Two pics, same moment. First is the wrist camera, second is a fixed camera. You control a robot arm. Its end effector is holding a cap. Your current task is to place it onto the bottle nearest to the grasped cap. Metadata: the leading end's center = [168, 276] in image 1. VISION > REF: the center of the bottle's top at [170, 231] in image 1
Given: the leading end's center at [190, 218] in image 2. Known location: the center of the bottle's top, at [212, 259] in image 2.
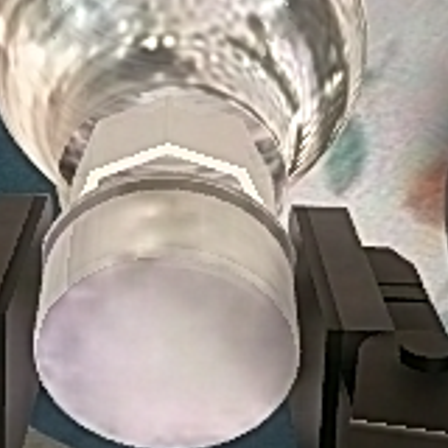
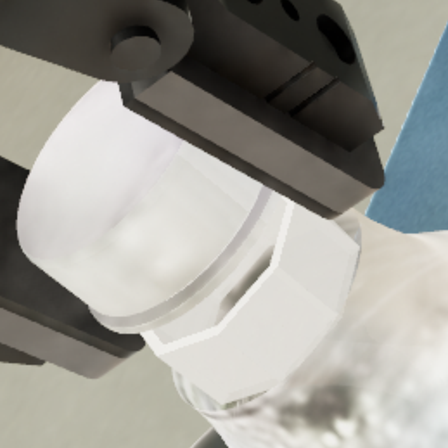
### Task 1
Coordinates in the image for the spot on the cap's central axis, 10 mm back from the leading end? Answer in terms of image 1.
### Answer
[166, 334]
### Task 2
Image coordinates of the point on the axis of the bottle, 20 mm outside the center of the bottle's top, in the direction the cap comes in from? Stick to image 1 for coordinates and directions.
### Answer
[168, 349]
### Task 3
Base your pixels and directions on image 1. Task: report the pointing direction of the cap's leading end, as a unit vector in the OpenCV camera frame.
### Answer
[0.04, -0.47, 0.88]
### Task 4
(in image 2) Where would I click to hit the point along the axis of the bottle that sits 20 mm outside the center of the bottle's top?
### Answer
[86, 161]
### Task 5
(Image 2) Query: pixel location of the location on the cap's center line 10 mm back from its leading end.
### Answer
[129, 169]
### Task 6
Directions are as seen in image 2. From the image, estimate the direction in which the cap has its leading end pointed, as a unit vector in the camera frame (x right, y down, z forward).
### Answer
[0.69, 0.56, 0.46]
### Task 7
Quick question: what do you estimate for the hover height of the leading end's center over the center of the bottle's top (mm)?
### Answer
3.7 mm
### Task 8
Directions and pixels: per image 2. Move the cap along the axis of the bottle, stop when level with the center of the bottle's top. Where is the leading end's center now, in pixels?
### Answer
[212, 236]
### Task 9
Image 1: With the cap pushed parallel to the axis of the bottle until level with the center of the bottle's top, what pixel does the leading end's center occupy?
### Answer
[168, 255]
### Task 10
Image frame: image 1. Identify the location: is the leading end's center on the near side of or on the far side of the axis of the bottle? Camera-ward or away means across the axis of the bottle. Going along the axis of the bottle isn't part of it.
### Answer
Far side
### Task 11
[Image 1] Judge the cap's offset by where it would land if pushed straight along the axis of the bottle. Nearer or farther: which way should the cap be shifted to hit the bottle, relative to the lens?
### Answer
Nearer
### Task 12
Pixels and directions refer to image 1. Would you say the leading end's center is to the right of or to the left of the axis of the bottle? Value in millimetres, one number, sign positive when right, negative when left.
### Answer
-0.2
